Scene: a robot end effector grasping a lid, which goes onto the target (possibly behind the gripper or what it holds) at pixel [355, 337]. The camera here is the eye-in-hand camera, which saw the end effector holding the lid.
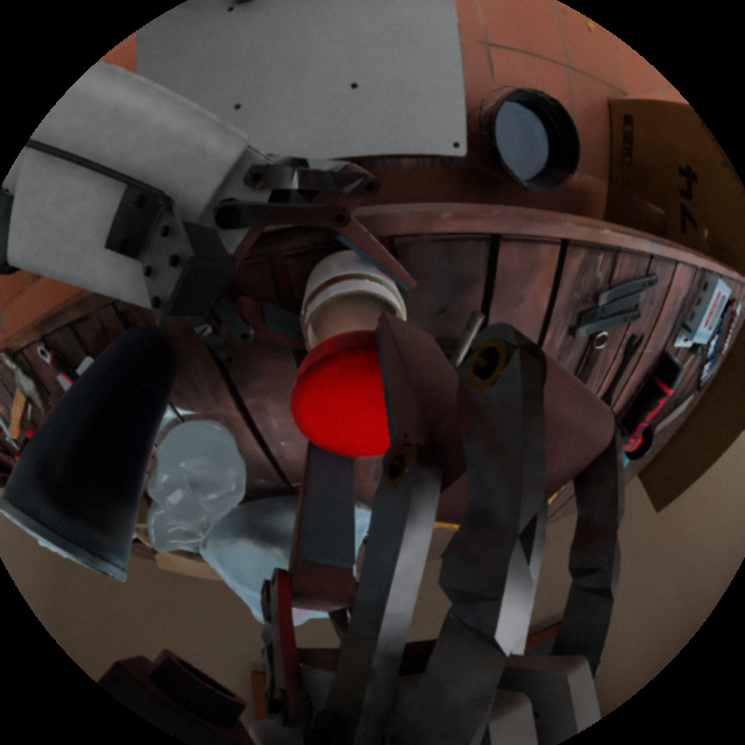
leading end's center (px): (363, 391)
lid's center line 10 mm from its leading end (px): (364, 407)
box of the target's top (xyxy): [305, 290, 406, 375]
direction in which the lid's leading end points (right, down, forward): [-0.07, -0.56, 0.83]
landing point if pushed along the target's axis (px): (357, 344)

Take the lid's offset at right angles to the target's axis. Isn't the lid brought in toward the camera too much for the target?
No

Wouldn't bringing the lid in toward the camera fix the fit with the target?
Yes

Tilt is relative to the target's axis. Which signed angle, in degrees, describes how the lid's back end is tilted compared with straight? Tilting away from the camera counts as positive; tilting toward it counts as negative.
-6.2°

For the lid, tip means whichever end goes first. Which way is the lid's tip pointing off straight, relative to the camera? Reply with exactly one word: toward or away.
away
